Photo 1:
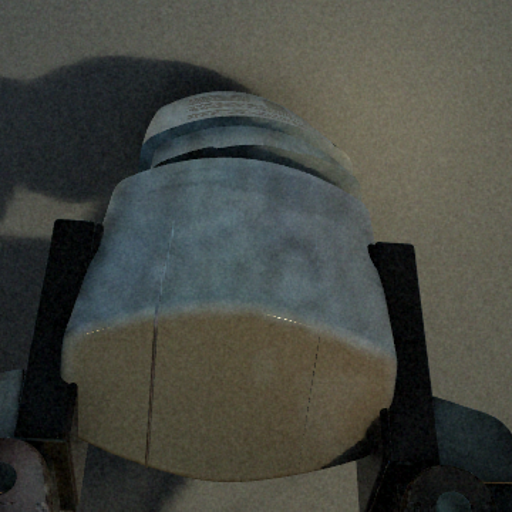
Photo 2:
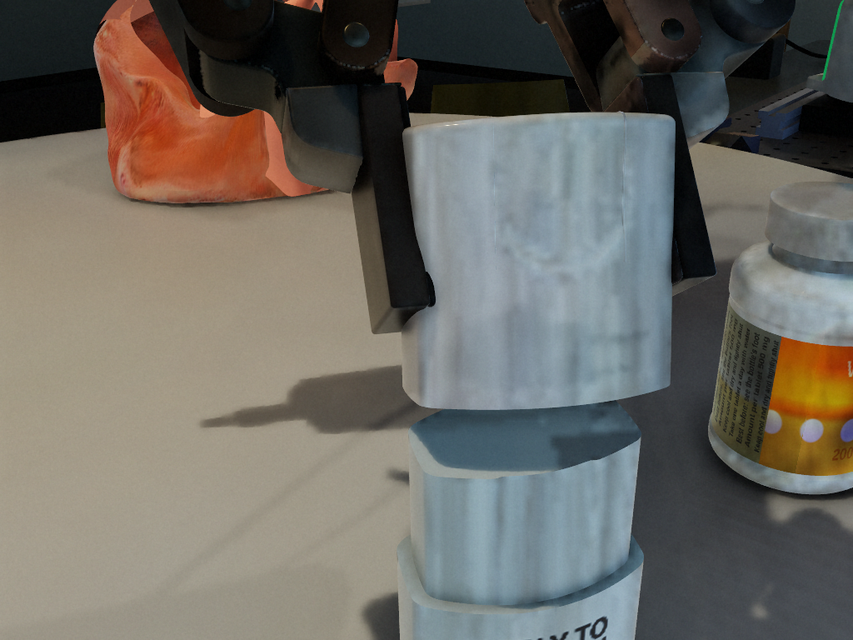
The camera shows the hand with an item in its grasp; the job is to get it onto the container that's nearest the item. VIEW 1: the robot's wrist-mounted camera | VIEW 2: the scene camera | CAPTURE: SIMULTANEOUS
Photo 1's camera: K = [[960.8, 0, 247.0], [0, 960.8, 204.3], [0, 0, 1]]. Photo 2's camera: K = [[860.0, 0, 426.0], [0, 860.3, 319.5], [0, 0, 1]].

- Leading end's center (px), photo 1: [238, 236]
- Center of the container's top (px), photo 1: [253, 214]
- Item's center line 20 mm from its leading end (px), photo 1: [236, 298]
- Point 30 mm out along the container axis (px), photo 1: [267, 253]
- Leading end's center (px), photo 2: [534, 386]
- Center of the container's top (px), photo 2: [523, 429]
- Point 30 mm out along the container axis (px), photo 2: [528, 270]
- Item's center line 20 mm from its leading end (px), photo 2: [532, 271]
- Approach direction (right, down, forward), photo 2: [0.02, 0.90, 0.44]
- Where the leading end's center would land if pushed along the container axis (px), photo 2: [533, 418]
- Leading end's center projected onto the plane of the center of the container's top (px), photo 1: [236, 228]

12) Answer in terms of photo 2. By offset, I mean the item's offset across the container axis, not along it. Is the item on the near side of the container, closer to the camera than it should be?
No

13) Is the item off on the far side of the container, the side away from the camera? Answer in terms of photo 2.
Yes

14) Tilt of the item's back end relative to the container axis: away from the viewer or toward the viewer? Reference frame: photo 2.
Away

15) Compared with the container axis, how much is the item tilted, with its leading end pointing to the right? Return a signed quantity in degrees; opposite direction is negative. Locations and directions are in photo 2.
3

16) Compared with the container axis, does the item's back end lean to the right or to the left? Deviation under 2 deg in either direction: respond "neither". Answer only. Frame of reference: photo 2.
Left

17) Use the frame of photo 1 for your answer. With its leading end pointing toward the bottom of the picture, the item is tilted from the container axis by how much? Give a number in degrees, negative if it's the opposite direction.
-16

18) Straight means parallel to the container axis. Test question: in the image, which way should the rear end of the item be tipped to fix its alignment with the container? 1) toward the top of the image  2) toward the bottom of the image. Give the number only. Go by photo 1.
1
